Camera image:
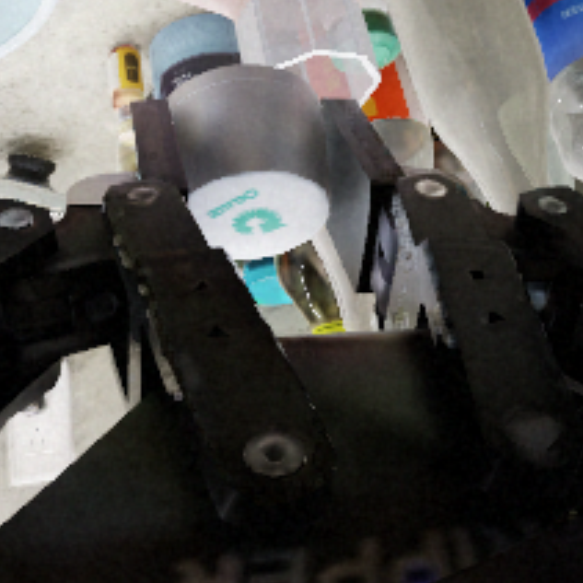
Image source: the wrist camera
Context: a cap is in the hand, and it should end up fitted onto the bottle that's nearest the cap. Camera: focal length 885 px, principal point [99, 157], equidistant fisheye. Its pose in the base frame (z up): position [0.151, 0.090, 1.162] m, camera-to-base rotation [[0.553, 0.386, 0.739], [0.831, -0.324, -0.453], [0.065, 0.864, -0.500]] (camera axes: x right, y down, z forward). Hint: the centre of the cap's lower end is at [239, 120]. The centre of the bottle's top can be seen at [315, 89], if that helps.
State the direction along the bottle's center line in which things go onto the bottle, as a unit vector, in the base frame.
[0.00, 0.00, -1.00]
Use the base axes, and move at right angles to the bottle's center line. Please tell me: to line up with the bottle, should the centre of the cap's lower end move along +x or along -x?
+x
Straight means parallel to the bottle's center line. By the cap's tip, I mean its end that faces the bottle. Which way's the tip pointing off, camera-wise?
Away from the camera.
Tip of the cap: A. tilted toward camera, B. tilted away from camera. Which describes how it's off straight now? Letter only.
B
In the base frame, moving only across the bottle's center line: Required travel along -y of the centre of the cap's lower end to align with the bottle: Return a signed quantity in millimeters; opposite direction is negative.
-14.6
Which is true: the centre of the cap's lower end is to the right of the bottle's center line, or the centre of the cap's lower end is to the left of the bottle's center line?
Left
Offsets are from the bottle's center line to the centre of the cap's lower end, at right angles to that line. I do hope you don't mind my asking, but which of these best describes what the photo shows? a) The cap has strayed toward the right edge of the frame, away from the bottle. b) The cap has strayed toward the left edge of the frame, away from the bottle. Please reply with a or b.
b
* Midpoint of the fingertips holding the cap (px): [240, 141]
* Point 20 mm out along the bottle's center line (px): [335, 176]
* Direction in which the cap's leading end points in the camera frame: [-0.01, -0.79, 0.61]
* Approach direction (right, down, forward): [-0.06, -0.86, 0.50]
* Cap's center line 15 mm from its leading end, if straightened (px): [250, 187]
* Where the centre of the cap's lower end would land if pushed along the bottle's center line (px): [235, 98]
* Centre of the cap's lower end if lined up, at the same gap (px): [320, 111]
